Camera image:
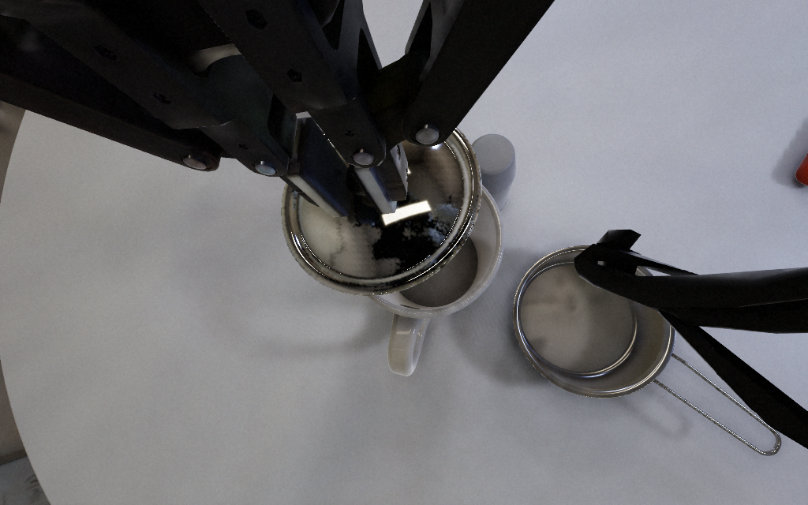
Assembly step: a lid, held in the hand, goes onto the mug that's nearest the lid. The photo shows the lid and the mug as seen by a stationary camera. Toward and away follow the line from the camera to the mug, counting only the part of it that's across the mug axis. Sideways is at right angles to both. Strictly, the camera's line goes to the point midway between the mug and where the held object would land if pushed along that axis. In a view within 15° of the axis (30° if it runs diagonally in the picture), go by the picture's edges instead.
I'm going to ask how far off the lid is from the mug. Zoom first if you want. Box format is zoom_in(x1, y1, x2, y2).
zoom_in(220, 0, 650, 430)
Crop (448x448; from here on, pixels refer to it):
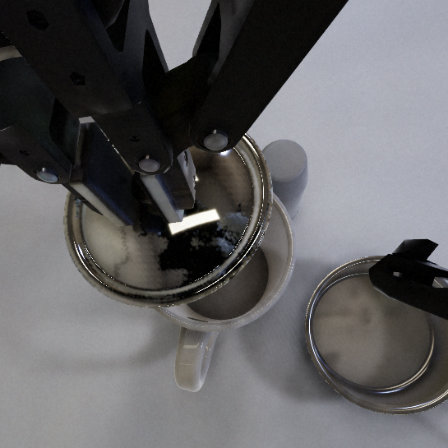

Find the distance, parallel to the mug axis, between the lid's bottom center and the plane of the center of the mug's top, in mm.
Hard to tell when looking along the axis: probably 8 to 24 mm. A look from the side would help.
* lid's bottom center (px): [162, 201]

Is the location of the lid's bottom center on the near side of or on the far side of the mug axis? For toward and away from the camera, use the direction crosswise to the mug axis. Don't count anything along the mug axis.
far side

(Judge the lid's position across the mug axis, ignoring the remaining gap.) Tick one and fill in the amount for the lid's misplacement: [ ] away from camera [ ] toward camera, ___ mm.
Away from camera, 25.3 mm
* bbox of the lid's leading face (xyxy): [80, 123, 257, 293]
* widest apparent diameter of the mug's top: 168 px
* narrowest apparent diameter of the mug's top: 161 px
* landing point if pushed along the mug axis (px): [170, 212]
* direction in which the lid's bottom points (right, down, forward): [0.22, 0.25, 0.94]

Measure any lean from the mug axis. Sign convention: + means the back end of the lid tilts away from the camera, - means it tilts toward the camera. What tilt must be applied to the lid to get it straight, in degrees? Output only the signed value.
-6
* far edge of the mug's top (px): [171, 179]
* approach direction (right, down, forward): [0.15, 0.17, 0.97]
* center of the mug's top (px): [209, 245]
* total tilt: 6°
